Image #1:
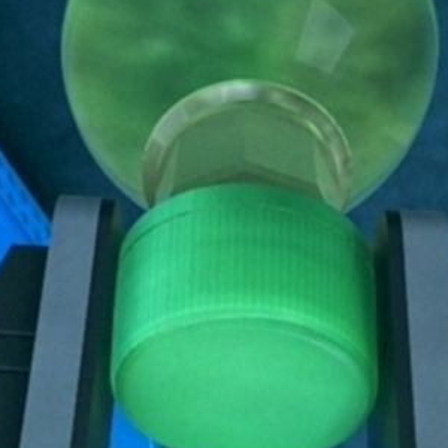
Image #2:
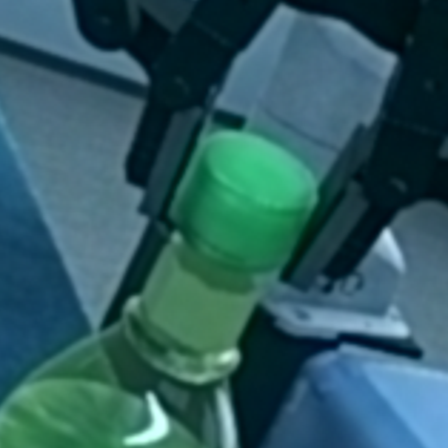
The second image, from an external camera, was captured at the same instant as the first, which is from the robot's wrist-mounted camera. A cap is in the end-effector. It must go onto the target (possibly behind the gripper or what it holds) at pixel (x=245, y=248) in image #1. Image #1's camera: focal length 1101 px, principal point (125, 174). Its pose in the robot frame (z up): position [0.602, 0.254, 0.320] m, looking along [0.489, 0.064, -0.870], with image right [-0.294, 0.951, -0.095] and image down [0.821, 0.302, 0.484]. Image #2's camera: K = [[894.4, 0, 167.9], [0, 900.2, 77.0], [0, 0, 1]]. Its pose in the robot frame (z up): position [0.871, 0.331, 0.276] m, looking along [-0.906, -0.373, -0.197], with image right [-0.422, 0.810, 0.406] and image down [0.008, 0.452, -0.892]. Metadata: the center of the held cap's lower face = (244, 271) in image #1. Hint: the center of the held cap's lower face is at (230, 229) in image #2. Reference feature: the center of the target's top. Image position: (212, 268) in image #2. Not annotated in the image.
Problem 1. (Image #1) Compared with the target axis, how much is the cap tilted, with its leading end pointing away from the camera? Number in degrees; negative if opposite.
-15.4
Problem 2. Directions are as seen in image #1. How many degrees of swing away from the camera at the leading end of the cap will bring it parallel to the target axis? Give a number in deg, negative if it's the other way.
+15.4
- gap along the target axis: 9.5 mm
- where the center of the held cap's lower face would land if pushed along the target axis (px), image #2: (213, 263)
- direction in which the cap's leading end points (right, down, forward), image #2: [-0.35, 0.82, 0.45]
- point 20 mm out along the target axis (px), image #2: (248, 194)
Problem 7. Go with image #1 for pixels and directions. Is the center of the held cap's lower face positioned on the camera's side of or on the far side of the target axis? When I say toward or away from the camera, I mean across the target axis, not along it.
camera's side
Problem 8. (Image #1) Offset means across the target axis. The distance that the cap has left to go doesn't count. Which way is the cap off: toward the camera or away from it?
Toward the camera, 2.9 mm.
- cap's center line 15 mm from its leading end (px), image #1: (242, 373)
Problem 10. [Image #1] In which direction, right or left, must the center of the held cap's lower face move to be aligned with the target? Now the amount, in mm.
right, 0.1 mm
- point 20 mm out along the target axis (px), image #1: (245, 343)
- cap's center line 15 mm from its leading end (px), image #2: (254, 179)
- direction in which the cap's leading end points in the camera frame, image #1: [0.09, -0.70, 0.71]
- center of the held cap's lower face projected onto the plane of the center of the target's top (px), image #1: (244, 229)
